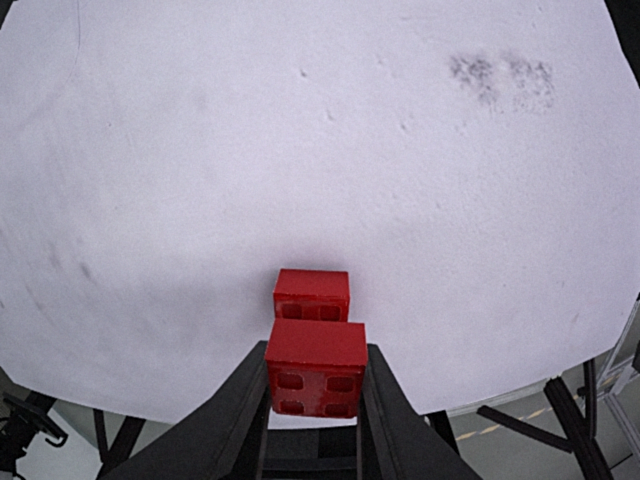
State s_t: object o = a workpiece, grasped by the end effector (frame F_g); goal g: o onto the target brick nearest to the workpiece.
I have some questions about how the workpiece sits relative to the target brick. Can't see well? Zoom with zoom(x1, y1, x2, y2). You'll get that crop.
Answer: zoom(240, 260, 430, 450)
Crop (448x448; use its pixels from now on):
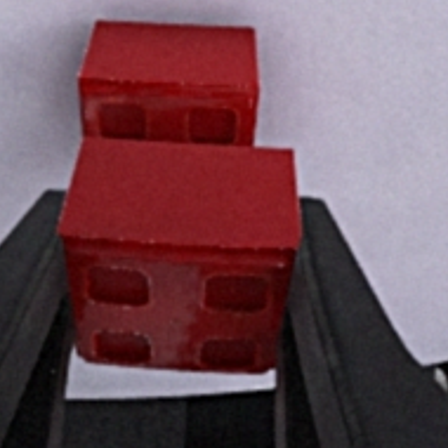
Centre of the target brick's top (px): [166, 157]
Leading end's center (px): [185, 214]
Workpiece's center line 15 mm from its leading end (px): [178, 289]
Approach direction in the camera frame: [0.04, -0.43, 0.90]
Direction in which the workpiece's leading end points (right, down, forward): [0.06, -0.45, 0.89]
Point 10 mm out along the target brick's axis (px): [162, 197]
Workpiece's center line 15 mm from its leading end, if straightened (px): [180, 289]
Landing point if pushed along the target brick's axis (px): [189, 146]

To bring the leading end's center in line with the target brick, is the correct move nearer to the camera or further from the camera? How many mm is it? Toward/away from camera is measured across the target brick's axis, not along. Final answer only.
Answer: Further, 3.2 mm

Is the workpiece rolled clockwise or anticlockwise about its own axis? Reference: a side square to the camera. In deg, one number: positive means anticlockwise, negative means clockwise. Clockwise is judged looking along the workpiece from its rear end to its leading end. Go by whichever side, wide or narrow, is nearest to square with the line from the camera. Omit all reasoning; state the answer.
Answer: 2

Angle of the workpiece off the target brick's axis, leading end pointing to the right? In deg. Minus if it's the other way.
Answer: 1
